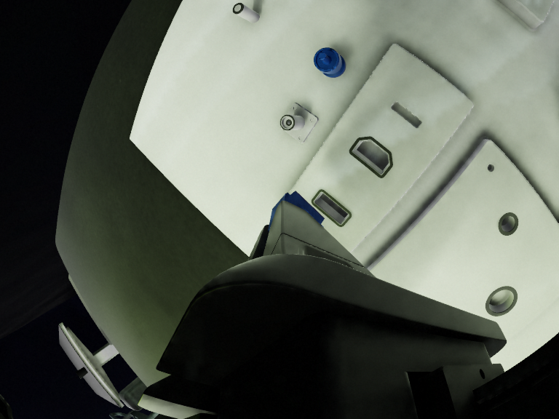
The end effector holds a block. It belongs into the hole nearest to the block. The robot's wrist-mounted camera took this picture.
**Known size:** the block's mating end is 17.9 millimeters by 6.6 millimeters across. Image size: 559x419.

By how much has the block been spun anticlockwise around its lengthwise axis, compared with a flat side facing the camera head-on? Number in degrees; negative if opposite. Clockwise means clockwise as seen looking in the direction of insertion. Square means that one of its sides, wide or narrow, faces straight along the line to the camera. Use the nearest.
-1
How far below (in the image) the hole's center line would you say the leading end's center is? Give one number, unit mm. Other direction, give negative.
-8
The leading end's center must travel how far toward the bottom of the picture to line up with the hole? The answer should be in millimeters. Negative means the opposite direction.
8
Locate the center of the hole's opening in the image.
(331, 208)
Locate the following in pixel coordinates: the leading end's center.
(305, 209)
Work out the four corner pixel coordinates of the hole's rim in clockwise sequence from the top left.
(321, 192), (349, 214), (340, 224), (313, 202)
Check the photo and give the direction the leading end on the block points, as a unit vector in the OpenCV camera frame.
[0.40, -0.34, 0.85]
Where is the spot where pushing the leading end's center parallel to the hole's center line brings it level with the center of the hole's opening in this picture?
(323, 193)
